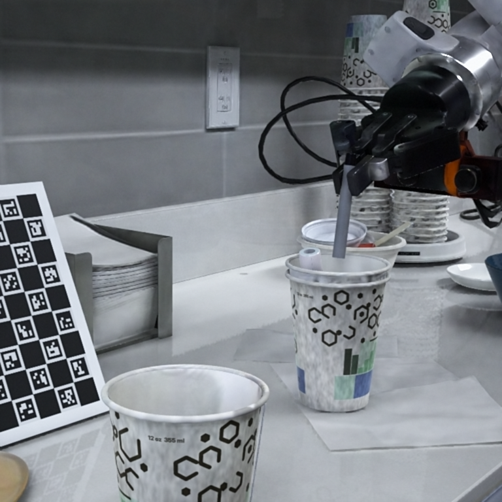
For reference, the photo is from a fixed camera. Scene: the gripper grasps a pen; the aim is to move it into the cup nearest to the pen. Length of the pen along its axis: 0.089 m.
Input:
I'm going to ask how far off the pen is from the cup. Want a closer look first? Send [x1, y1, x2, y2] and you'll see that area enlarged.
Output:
[240, 140, 410, 310]
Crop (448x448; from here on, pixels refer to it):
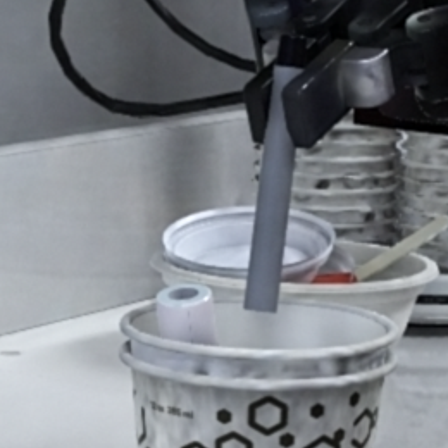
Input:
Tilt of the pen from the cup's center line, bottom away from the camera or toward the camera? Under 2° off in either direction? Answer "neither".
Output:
toward
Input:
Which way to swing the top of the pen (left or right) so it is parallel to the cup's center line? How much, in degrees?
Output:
left, 5°
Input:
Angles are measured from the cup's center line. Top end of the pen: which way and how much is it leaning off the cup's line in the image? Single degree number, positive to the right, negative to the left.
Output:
5°
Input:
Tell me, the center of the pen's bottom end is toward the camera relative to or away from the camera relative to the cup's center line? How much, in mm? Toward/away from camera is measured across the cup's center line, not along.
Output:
Hard to tell from this view: probably between 2 mm toward and 10 mm away. A closer look or another angle would help.
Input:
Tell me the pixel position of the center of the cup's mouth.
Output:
(257, 323)
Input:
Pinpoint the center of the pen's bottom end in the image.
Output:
(259, 310)
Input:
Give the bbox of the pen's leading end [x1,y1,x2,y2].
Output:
[243, 308, 276, 312]
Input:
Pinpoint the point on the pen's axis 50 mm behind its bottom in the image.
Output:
(278, 156)
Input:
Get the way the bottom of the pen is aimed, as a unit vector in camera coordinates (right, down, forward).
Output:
[-0.12, 0.99, 0.06]
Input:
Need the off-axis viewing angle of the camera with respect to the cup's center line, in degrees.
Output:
79°
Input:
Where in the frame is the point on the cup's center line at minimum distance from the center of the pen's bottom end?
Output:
(258, 310)
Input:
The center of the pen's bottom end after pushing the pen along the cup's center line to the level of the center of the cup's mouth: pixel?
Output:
(259, 323)
